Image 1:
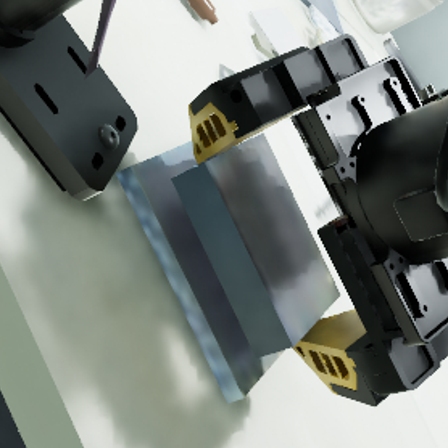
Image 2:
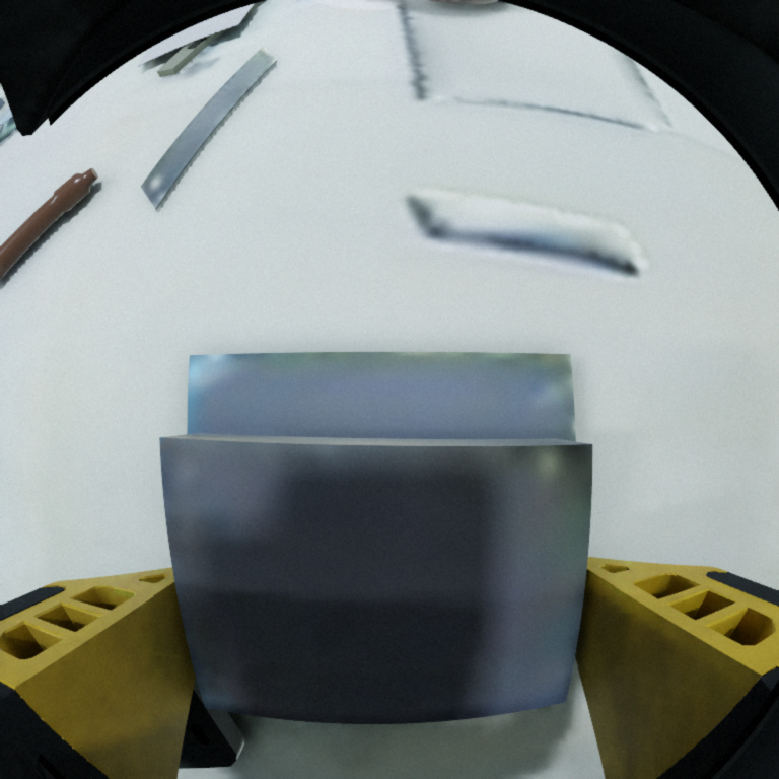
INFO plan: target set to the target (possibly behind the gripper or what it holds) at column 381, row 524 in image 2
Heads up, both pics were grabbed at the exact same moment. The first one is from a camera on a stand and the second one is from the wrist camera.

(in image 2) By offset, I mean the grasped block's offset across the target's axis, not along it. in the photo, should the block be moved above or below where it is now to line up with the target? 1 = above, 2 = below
1
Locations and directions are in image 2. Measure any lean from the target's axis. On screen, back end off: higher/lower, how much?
Lower, 4°
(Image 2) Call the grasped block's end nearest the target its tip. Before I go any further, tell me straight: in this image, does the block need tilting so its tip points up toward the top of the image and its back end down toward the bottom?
No
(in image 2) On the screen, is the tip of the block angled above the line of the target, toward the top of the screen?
Yes
